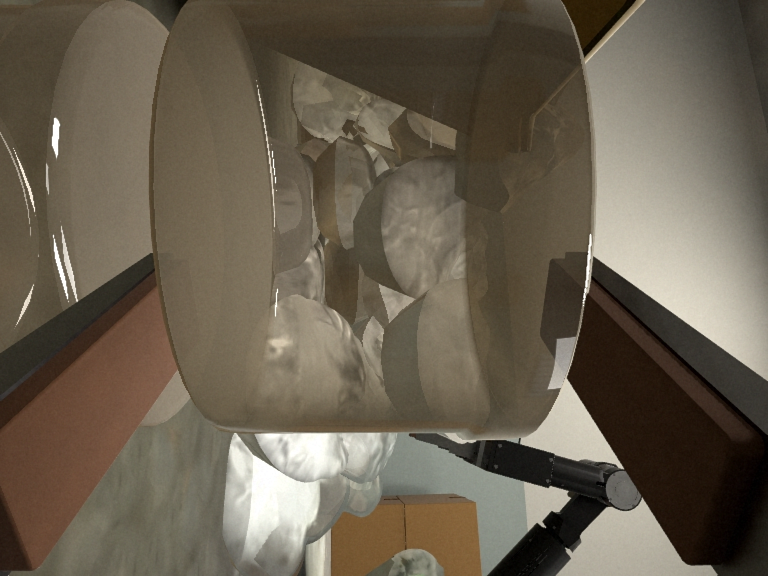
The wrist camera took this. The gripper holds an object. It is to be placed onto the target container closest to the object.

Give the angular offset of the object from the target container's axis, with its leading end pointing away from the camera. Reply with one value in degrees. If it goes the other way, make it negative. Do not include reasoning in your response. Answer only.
2
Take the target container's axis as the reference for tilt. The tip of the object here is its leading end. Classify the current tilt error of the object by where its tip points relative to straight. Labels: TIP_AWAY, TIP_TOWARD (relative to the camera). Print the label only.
TIP_AWAY
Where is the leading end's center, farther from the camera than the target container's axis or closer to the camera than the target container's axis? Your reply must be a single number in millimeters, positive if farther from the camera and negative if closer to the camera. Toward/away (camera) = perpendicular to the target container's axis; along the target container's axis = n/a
-10.0
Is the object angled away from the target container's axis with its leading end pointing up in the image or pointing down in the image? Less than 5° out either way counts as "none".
none
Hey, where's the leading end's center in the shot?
(234, 224)
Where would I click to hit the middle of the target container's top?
(173, 224)
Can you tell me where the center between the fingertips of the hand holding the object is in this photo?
(370, 298)
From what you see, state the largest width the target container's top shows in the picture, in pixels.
420
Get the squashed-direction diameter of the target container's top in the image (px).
166
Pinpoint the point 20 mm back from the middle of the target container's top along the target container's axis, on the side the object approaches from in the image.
(257, 224)
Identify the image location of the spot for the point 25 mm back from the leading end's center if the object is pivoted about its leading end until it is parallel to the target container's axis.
(346, 224)
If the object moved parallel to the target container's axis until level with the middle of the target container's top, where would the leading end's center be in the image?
(157, 224)
